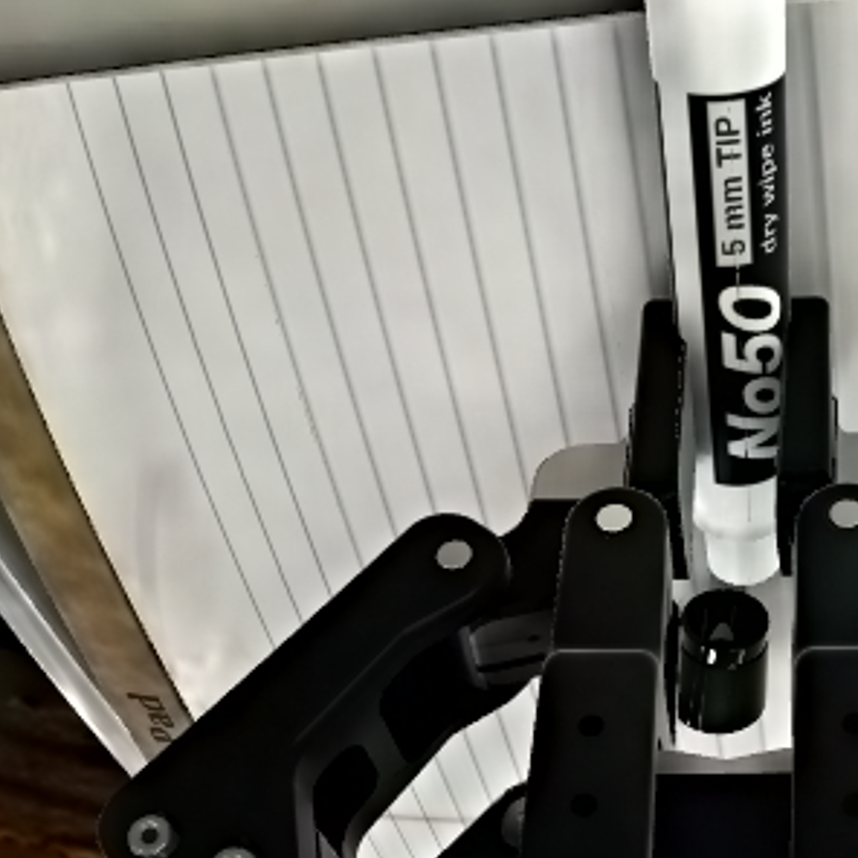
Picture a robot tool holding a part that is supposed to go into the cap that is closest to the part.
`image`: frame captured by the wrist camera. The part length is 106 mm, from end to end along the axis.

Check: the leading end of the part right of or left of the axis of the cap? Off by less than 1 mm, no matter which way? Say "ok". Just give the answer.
Right
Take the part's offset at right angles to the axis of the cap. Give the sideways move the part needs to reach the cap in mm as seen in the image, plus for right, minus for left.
-2 mm
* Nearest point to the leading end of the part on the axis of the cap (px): (729, 565)
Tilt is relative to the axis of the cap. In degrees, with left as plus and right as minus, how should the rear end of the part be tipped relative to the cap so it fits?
-6°
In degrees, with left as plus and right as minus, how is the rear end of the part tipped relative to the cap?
+6°
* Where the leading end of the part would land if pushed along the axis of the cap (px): (739, 611)
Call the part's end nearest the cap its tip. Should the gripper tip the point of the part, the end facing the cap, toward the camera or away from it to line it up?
Toward the camera
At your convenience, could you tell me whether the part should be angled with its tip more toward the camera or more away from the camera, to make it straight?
Toward
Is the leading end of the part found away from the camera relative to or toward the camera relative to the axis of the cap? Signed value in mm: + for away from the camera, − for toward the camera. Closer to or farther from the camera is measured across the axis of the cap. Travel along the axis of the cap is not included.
2
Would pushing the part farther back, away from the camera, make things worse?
Yes
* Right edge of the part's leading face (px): (780, 559)
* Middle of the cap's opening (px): (725, 618)
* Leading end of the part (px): (744, 559)
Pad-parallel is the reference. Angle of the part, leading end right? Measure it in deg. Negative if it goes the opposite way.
1
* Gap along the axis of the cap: 13 mm
